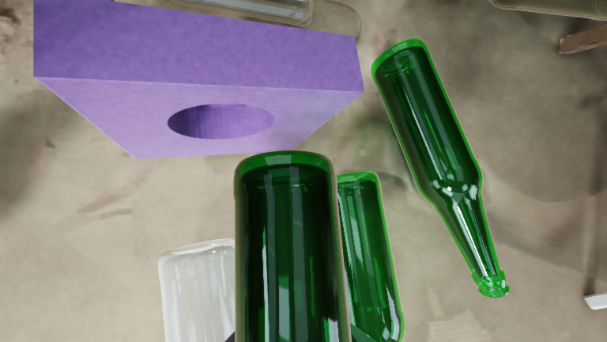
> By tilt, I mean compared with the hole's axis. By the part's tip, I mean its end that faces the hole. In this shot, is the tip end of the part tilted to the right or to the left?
It's tilted to the right.
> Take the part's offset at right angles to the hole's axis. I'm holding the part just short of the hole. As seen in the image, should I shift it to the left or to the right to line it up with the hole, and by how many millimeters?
To the left, 36.7 mm
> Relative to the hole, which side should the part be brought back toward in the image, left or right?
Left
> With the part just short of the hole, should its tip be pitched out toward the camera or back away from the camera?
Out toward the camera
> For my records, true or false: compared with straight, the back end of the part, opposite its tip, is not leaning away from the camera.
True
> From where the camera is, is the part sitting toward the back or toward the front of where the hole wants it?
front
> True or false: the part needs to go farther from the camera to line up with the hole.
True
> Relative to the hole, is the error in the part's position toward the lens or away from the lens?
Toward the lens
